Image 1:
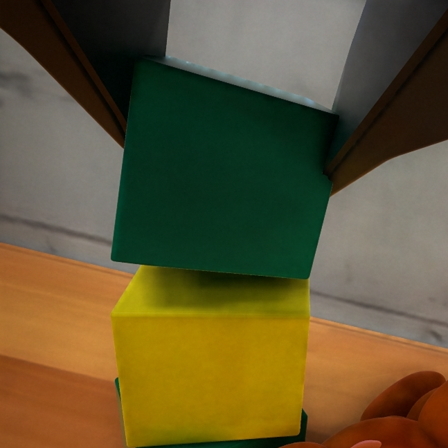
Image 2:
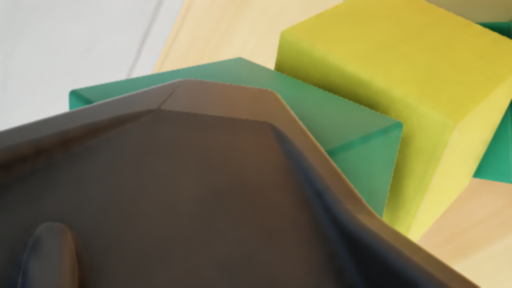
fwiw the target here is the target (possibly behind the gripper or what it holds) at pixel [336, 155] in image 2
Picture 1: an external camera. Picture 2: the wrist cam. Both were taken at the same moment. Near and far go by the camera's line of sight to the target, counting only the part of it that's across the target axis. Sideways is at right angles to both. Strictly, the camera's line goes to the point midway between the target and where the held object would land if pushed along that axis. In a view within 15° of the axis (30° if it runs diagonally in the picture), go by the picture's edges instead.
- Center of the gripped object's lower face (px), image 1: x=214, y=240
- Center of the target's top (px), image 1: x=228, y=271
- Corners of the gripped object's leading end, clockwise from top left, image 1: x=128, y=202, x=280, y=225, x=309, y=281, x=109, y=264
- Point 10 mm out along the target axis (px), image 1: x=228, y=222
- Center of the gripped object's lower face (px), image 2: x=300, y=176
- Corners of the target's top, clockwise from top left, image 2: x=278, y=28, x=457, y=123, x=389, y=273, x=252, y=177
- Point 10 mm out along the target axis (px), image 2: x=295, y=186
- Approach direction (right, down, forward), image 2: [0.65, -0.42, 0.63]
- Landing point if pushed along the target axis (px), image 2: x=321, y=160
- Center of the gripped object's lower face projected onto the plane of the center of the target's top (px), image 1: x=215, y=265
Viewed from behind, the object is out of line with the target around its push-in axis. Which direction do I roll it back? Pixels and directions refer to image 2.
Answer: Clockwise
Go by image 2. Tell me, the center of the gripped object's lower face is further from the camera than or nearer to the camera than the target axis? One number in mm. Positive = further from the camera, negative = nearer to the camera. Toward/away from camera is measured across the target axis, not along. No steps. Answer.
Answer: 3.2
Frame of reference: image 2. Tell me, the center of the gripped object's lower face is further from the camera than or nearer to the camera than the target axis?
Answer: Further
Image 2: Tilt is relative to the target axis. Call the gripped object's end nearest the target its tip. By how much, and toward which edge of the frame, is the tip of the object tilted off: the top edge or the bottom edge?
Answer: 10° toward the bottom edge
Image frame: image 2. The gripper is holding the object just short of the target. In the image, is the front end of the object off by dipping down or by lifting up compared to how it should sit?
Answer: down
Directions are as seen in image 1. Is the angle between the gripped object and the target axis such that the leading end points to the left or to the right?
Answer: Left
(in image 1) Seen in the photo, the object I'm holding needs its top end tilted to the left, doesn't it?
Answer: Yes
